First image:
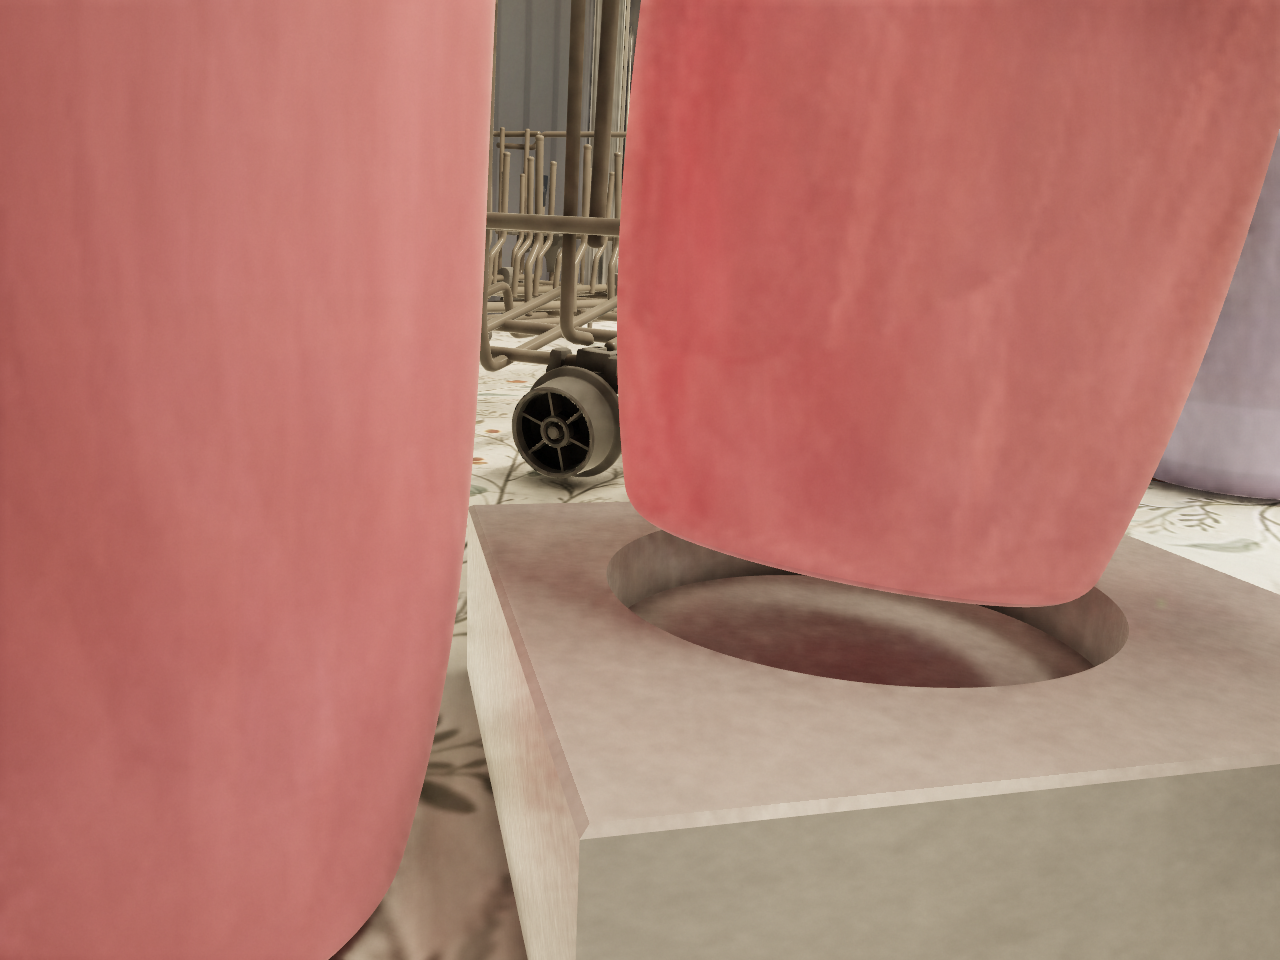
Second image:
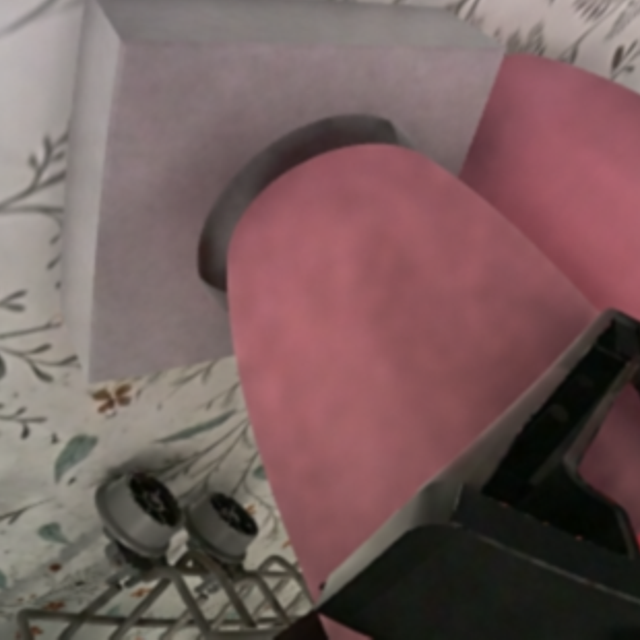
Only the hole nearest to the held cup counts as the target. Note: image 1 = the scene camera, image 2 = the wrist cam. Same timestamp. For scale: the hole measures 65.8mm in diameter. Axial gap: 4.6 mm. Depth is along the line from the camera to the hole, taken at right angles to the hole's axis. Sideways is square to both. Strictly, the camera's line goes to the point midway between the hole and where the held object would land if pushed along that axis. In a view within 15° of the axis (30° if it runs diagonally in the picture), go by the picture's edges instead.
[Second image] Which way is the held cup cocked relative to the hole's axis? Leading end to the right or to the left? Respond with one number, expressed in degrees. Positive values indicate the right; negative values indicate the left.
10
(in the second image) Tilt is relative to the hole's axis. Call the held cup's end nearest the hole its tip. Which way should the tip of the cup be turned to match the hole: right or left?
Left
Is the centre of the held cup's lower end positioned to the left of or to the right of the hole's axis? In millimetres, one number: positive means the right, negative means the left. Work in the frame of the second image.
3.3
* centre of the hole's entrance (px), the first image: x=854, y=581
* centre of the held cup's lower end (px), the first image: x=845, y=552
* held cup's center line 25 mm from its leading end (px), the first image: x=883, y=360
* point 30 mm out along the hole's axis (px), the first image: x=876, y=354
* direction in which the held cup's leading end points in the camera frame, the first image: [-0.17, 0.98, 0.10]
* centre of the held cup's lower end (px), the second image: x=337, y=229
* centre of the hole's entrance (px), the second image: x=317, y=226
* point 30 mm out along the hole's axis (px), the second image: x=384, y=303
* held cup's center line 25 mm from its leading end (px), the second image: x=378, y=302
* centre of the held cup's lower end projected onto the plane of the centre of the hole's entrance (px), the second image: x=327, y=218
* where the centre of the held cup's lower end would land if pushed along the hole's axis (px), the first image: x=842, y=587
